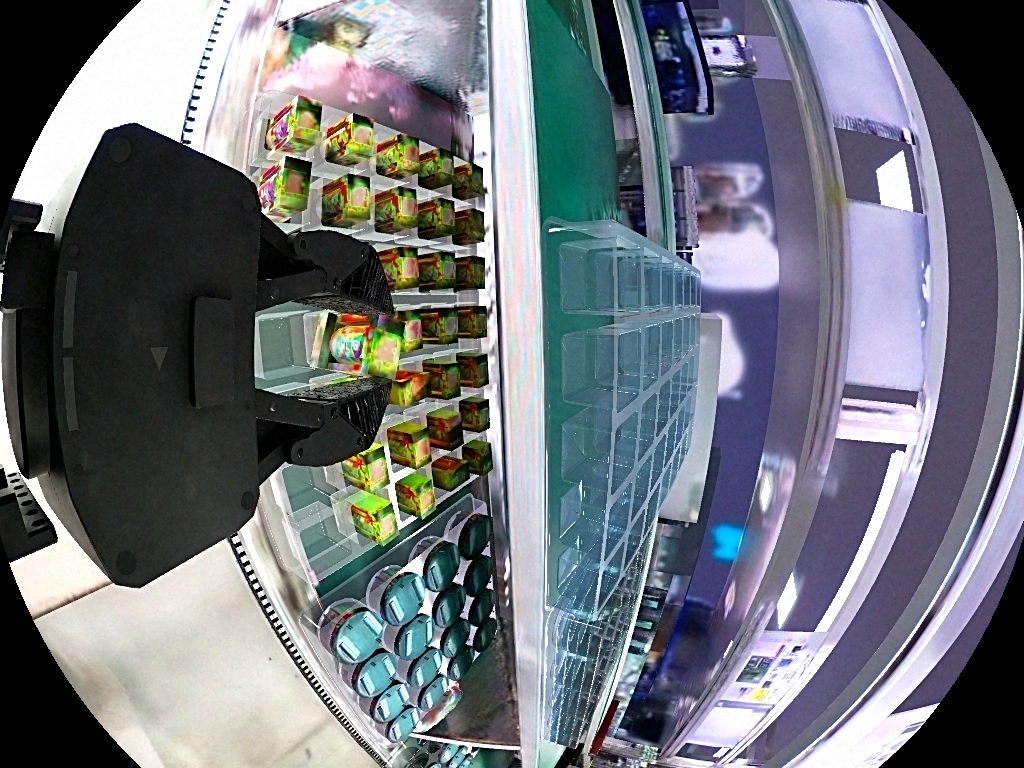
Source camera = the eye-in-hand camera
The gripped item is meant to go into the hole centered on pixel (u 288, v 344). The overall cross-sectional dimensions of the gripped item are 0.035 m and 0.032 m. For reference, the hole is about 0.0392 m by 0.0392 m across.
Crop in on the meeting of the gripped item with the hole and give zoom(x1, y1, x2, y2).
zoom(250, 250, 440, 440)
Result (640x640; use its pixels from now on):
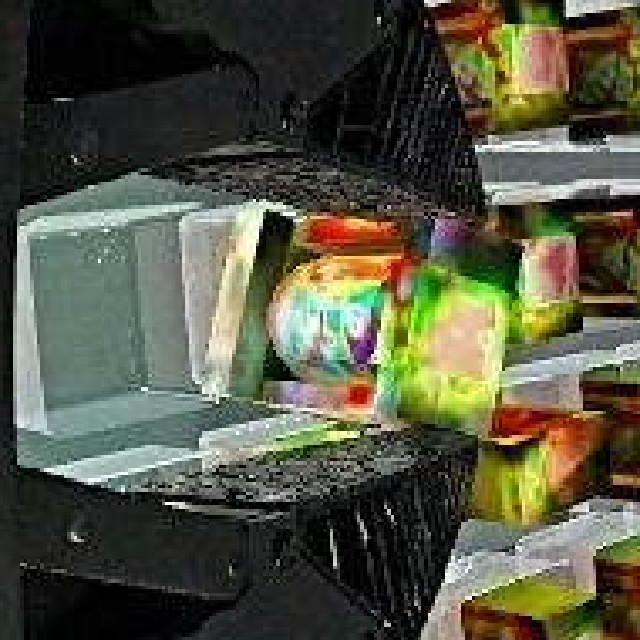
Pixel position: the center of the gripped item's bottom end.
[281, 322]
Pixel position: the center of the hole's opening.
[129, 317]
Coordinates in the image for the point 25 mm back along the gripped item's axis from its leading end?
[359, 324]
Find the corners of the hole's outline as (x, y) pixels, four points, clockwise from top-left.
[26, 218], [210, 201], [227, 406], [48, 444]
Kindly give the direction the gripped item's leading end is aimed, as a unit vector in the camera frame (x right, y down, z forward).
[-0.88, -0.08, 0.48]
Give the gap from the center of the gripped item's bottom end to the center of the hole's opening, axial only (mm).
20.7
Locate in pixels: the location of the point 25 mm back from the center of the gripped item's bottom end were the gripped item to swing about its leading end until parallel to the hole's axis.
[359, 323]
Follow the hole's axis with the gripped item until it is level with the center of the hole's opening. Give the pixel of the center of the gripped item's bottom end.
[226, 322]
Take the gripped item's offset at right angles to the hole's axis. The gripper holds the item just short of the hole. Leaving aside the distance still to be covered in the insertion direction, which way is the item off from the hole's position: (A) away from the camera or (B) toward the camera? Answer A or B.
A
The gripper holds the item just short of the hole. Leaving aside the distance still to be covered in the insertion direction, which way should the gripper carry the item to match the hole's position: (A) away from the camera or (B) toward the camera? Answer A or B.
B
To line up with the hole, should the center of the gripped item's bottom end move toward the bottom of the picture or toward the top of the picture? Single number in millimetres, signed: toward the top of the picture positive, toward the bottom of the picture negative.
0.8
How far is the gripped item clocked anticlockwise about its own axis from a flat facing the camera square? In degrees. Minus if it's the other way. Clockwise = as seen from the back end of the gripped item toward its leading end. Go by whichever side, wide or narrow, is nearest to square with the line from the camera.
-12
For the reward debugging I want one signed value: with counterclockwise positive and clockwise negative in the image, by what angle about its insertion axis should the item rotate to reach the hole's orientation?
20°
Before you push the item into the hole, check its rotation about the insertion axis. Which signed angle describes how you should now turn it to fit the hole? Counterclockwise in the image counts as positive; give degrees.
+20°
